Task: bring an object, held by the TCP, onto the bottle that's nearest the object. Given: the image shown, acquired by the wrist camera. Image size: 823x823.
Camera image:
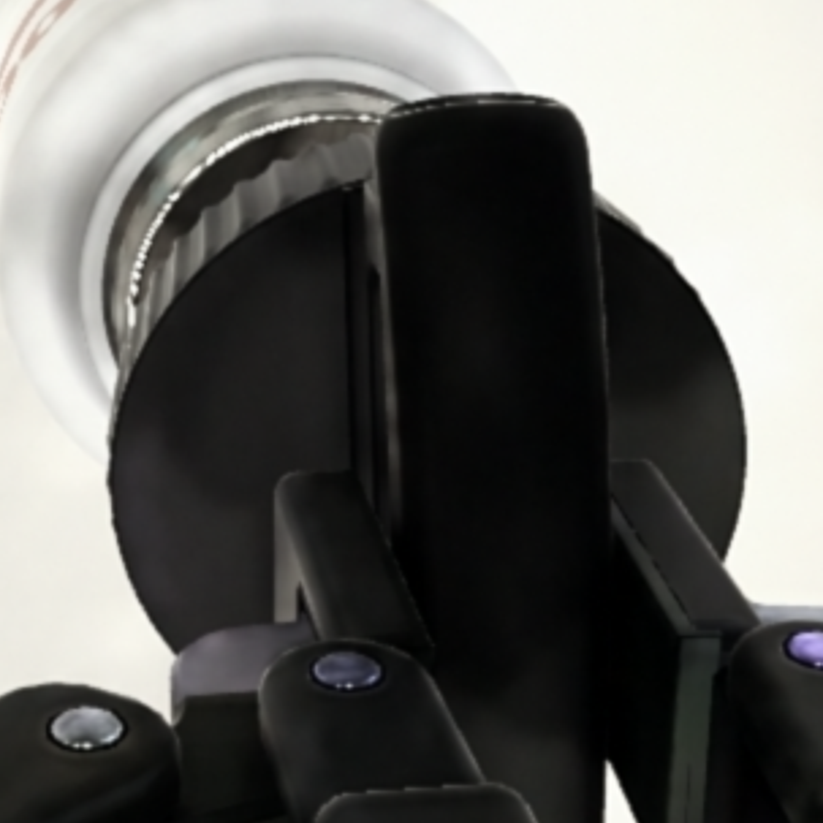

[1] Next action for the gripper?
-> Swing the object's tail end 6 deg to the right and 3 deg toward the top of the picture, pivoting on its leading end. Shift the object 1 mm toward the top of the picture. Then slide it straight on.
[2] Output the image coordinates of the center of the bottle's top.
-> (330, 314)
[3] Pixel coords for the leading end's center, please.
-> (400, 408)
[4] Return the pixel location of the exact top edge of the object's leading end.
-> (412, 126)
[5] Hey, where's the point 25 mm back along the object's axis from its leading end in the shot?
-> (432, 492)
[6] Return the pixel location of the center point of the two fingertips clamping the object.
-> (462, 561)
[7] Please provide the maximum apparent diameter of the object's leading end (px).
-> 577
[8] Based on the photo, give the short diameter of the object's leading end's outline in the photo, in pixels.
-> 530
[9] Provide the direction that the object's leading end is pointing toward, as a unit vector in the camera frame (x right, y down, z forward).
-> [-0.01, -0.31, 0.95]
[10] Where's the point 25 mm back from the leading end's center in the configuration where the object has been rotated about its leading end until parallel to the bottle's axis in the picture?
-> (457, 482)
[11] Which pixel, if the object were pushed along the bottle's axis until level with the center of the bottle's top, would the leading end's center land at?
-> (334, 322)
